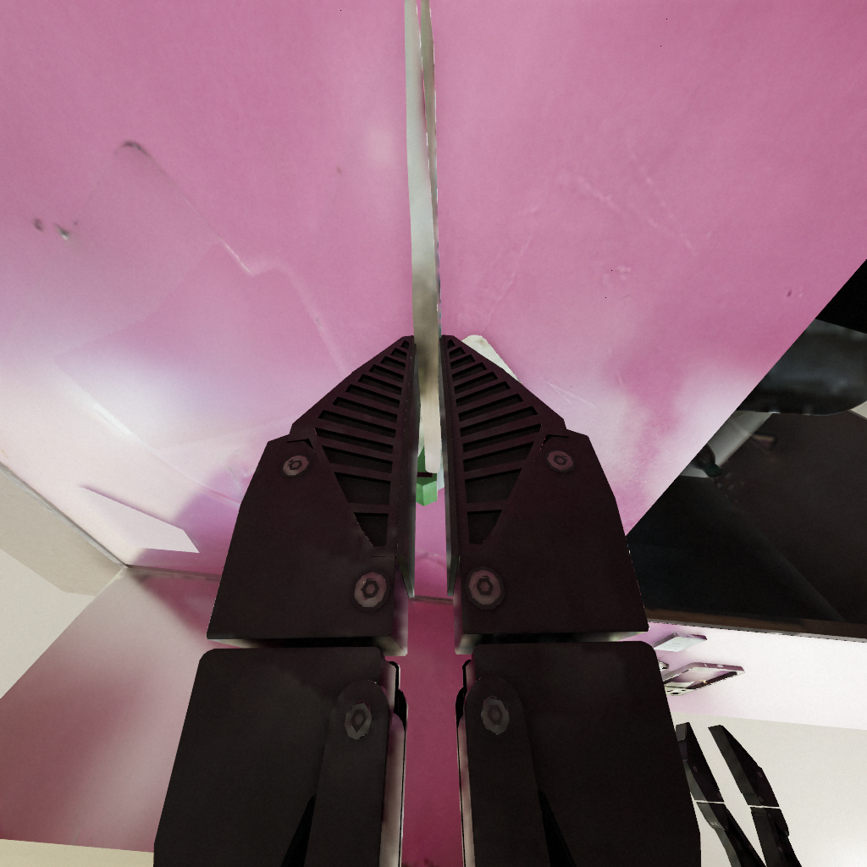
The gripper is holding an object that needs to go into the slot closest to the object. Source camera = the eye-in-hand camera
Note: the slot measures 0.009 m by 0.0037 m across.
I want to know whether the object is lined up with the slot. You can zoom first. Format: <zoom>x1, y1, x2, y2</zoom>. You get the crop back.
<zoom>380, 410, 490, 520</zoom>
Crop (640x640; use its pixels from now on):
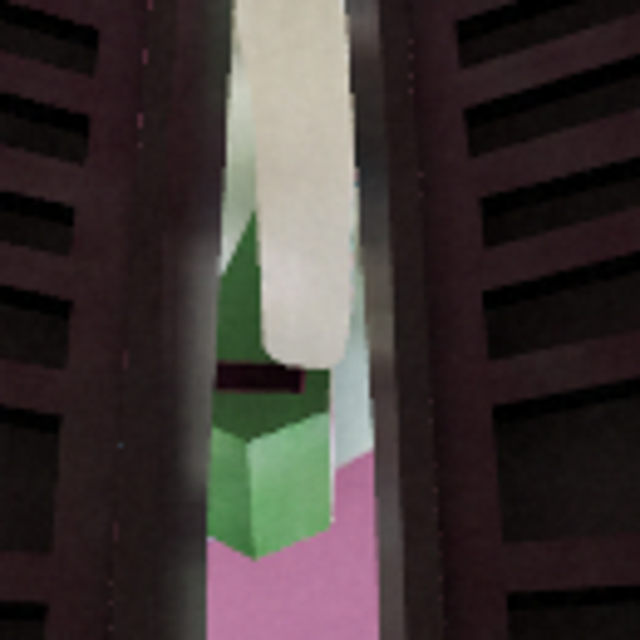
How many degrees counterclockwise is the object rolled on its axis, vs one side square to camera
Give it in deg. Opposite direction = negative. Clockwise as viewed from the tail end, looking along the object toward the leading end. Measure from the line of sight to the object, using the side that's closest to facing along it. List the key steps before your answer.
Across its leading end, its midline runs from [271, 353] to [339, 361]
Square to the camera, that would run from [271, 358] to [339, 356]
So it's rolled about 10° clockwise
=> -10
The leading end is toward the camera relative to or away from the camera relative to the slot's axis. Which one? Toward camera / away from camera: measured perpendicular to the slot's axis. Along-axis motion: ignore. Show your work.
Leading end at [305, 357], slot at [254, 376]
Gap along the axis ≈ 9.6 mm
Pushed straight in, it lands at [307, 430]
Its miss has a component of 55.9 px toward the camera
Scale that way ≈ 7.87 px/mm
Offset = 55.9 / 7.87 = 7.1 mm
=> Toward
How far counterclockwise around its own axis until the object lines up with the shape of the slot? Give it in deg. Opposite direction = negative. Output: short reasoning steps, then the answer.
Across its leading end, its midline runs from [271, 353] to [339, 361]
Matched to the slot, that would run from [271, 356] to [339, 358]
So it's rolled about 6° clockwise
=> 6
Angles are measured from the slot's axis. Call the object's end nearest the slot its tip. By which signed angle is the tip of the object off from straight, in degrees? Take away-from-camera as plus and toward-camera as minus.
+15°
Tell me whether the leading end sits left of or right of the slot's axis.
Right
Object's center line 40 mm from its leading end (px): [298, 74]
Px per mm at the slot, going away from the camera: 7.6
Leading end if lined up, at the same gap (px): [250, 304]
